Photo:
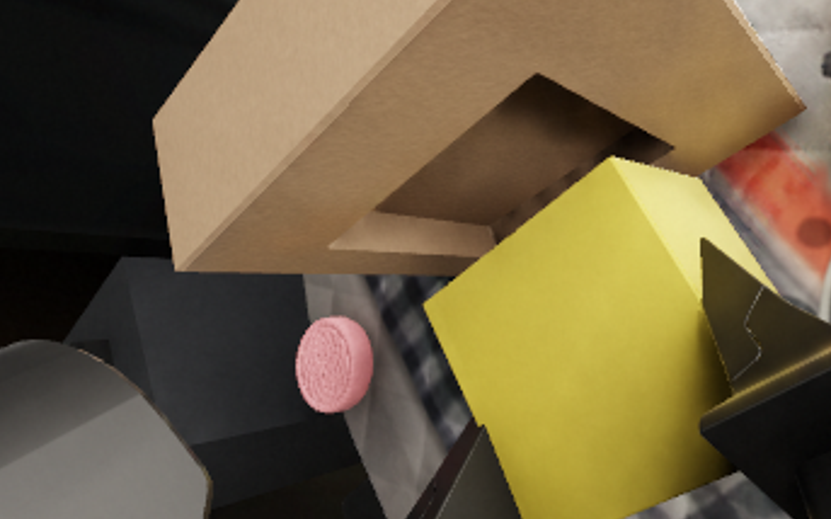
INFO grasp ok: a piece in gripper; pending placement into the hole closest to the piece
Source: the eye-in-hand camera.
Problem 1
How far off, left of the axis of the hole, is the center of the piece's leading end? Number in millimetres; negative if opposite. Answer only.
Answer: -8.4
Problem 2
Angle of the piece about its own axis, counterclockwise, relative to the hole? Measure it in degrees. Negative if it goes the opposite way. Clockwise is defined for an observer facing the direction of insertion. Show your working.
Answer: Across its leading end, its midline runs from [495, 291] to [663, 167]
Matched to the hole, that would run from [495, 291] to [663, 167]
So it's rolled about 0°
Answer: 0
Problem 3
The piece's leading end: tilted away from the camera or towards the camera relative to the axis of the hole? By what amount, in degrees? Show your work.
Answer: If it were straight, the piece would be seen about 72° from end-on
It's seen about 76° from end-on
Its back end leans 76 - 72 = 4° away from the camera, so its leading end points towards the camera
Answer: 4 deg towards
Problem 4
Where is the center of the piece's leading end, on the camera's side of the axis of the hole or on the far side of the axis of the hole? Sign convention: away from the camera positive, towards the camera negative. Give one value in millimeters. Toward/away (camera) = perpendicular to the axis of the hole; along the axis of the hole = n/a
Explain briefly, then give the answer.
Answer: Leading end at [571, 235], hole at [516, 193]
Gap along the axis ≈ 7.6 mm
Pushed straight in, it lands at [560, 209]
Its miss has a component of 32.2 px away from the camera
Scale that way ≈ 1.53 px/mm
Offset = 32.2 / 1.53 = 21.0 mm
Answer: +21.0
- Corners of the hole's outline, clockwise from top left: [325, 248], [536, 71], [676, 147], [505, 258]
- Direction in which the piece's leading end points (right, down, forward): [-0.47, -0.83, 0.30]
